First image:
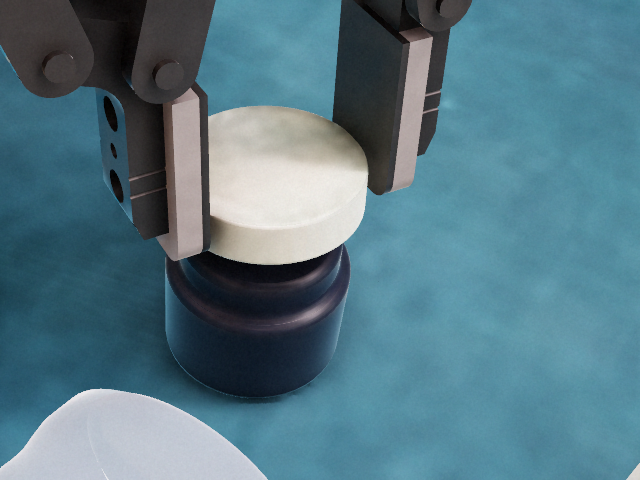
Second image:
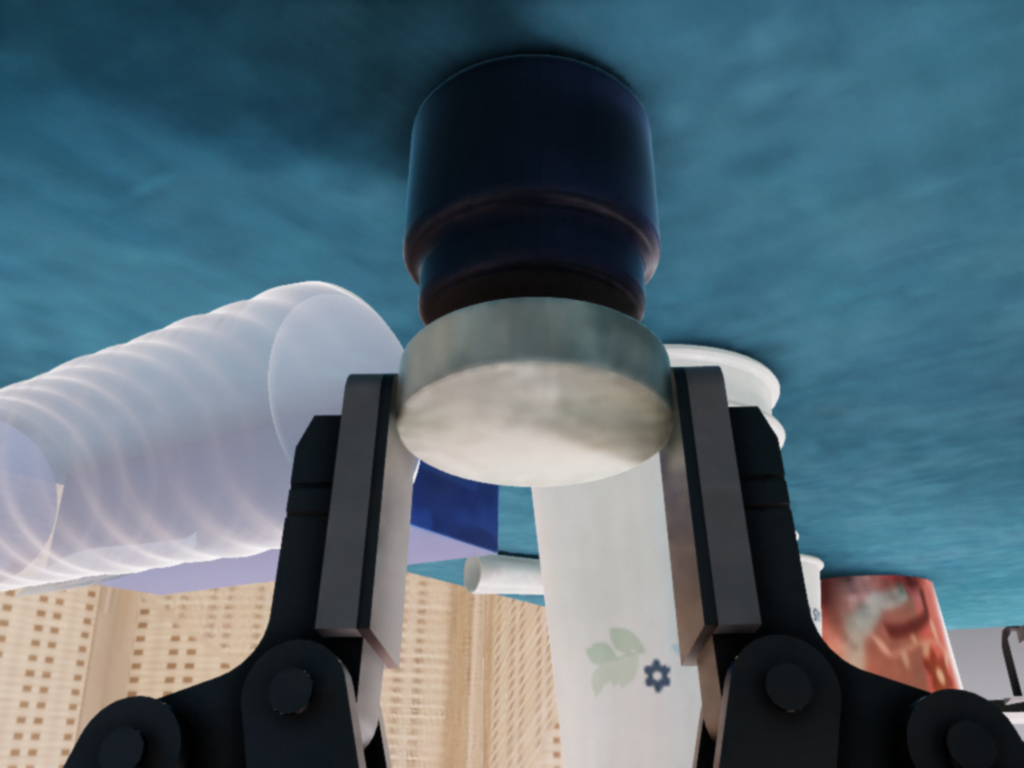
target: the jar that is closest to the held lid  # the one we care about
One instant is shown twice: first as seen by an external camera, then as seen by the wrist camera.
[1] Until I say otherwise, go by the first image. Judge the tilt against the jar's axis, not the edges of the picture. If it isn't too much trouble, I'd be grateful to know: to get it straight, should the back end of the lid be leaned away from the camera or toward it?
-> Toward
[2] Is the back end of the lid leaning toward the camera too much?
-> No
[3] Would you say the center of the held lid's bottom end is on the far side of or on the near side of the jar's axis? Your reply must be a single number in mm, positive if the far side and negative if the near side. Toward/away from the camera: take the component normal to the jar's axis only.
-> -0.2
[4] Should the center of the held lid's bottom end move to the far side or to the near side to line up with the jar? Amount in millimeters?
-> far side, 0.2 mm
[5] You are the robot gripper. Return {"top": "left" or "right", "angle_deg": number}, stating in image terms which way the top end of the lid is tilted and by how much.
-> {"top": "left", "angle_deg": 3}
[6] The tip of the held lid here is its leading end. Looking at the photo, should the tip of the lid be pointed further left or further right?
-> It should be pointed further left.
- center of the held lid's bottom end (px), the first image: (267,201)
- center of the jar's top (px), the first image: (262,228)
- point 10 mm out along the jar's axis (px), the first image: (265,194)
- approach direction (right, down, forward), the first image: [-0.10, 0.68, 0.73]
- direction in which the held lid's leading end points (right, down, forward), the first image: [-0.05, 0.75, 0.65]
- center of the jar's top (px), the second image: (531,321)
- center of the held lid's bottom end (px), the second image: (534,372)
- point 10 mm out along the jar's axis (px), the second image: (531,381)
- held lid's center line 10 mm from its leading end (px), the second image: (534,432)
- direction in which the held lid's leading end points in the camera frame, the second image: [0.00, -0.87, 0.50]
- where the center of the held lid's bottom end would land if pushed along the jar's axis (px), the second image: (533,322)
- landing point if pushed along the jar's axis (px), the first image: (264,228)
